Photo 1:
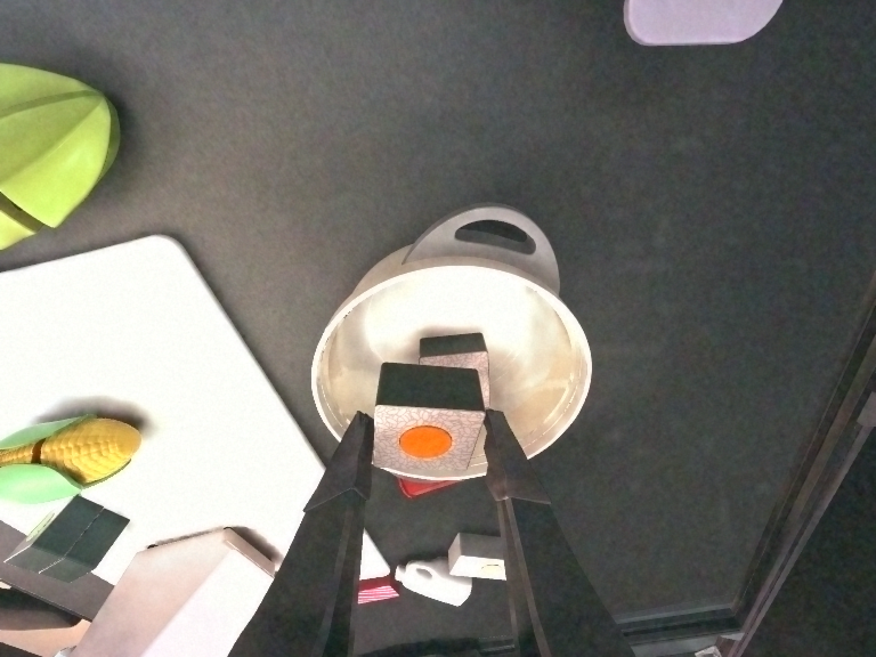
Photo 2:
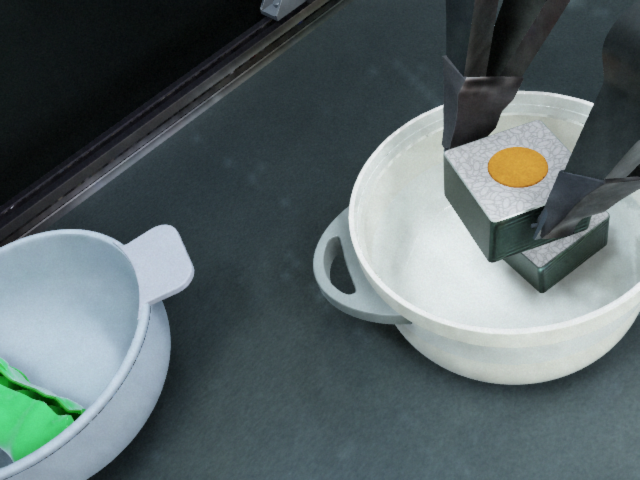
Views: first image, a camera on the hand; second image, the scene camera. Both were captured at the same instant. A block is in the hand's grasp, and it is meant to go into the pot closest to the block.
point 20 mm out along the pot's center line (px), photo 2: [500, 155]
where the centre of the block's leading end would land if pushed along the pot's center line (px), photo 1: [425, 390]
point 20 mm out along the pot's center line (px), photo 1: [456, 433]
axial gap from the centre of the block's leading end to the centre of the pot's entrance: 3.3 mm
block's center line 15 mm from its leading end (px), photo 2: [516, 181]
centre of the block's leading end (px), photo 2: [513, 211]
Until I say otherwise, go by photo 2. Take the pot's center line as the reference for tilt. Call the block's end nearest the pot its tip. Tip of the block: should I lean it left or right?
Right.
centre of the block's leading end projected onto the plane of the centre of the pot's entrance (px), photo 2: [513, 217]
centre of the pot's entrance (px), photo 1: [452, 396]
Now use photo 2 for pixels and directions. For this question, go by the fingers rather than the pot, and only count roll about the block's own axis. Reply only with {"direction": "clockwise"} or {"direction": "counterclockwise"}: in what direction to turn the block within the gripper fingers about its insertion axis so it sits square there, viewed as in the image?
{"direction": "counterclockwise"}
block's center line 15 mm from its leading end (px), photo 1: [425, 427]
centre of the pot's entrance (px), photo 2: [502, 194]
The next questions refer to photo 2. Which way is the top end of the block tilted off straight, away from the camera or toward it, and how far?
Away from the camera, 3.1 degrees
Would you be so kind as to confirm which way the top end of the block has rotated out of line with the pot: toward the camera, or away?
Away
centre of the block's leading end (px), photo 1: [425, 396]
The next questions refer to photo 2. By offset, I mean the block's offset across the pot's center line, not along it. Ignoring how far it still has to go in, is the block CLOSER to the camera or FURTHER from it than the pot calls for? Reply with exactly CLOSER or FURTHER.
CLOSER
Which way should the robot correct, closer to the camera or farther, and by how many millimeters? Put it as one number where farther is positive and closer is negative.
+11.2 mm
